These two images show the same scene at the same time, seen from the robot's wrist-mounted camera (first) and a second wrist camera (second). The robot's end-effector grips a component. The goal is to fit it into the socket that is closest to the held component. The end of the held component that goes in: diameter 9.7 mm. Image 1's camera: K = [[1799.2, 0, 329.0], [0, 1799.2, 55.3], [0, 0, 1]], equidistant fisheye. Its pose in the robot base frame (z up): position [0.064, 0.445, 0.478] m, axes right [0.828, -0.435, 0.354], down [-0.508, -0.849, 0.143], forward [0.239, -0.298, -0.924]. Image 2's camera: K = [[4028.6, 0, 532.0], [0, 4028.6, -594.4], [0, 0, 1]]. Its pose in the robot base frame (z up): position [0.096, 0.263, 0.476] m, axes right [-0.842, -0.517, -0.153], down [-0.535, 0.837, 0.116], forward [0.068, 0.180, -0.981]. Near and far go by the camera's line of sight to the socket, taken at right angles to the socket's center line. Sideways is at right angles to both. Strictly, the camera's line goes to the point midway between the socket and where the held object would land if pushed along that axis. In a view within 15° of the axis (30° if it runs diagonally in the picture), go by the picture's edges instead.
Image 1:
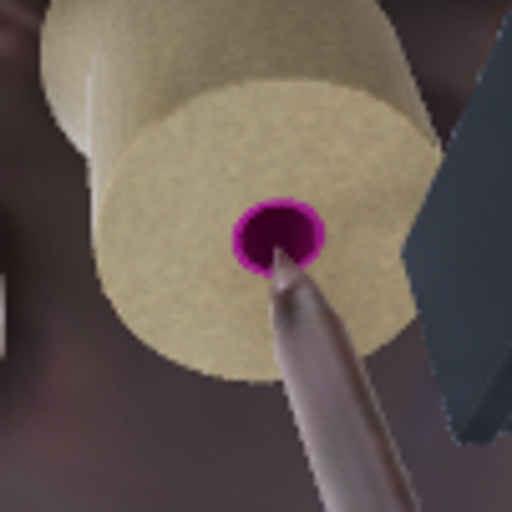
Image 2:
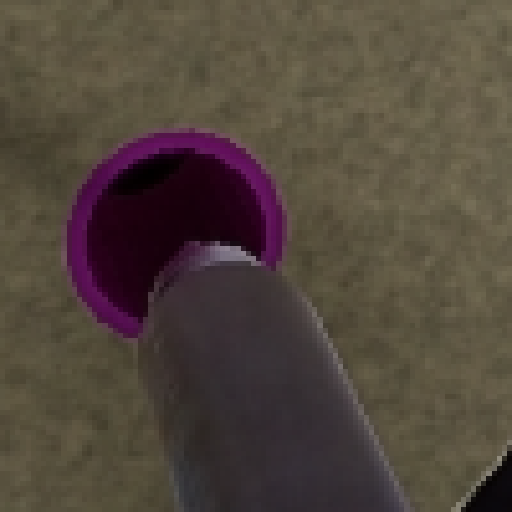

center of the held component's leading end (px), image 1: (277, 249)
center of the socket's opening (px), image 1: (278, 238)
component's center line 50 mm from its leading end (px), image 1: (367, 493)
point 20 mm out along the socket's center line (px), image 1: (298, 325)
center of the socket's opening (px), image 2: (175, 238)
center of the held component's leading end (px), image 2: (190, 250)
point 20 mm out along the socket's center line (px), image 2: (230, 358)
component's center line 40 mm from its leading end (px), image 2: (277, 471)
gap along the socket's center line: 2 mm
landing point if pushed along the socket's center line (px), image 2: (185, 238)
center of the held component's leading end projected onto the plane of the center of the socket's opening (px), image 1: (275, 241)
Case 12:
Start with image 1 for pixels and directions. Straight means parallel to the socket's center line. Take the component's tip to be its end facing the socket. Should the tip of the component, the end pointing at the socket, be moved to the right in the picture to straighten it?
Yes
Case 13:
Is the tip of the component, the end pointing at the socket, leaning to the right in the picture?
No
